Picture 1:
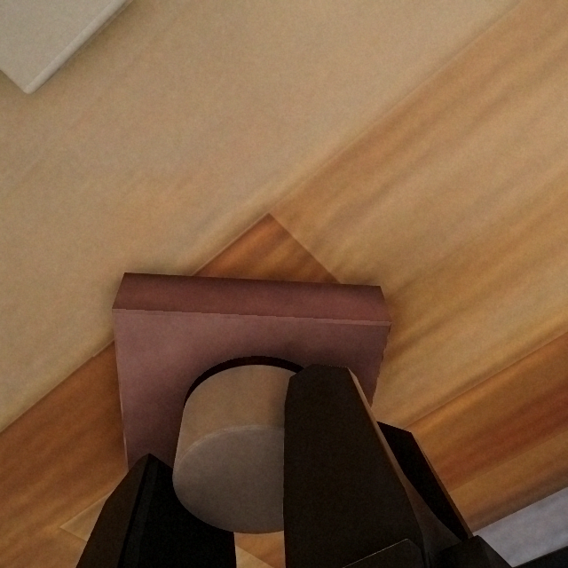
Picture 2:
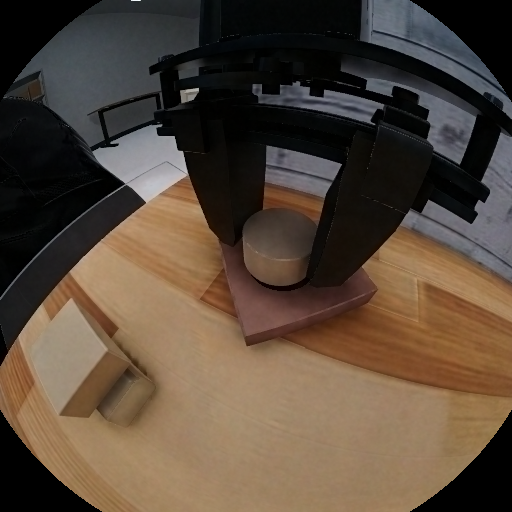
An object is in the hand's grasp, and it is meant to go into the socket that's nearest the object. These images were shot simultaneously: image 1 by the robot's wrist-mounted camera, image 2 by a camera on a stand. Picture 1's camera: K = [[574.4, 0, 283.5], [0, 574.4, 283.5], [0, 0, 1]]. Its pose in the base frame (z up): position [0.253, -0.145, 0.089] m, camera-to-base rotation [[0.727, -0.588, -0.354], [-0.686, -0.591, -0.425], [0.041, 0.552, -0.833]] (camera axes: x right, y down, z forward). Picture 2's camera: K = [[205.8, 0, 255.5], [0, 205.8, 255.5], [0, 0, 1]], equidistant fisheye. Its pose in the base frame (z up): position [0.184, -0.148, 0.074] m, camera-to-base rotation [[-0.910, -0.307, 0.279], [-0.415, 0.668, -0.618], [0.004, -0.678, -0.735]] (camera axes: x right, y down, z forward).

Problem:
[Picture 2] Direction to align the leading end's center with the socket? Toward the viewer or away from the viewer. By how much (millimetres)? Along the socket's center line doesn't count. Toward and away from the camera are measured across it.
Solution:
away, 0.8 mm
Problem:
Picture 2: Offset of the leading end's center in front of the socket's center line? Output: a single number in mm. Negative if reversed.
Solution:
0.8
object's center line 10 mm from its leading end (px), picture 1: (256, 463)
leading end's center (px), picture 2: (278, 257)
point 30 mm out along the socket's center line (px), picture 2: (290, 198)
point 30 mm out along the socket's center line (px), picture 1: (257, 563)
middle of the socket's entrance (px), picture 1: (257, 411)
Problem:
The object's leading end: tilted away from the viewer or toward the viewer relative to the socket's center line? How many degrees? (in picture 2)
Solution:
away, 1 degree
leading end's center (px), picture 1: (257, 419)
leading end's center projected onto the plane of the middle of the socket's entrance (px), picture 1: (257, 405)
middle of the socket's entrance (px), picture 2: (281, 262)
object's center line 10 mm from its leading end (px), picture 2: (280, 239)
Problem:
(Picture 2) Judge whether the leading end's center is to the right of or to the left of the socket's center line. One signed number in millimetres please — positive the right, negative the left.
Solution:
-1.4
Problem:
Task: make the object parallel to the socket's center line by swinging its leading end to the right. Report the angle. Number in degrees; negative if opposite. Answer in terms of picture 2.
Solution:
0
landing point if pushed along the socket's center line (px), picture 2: (277, 263)
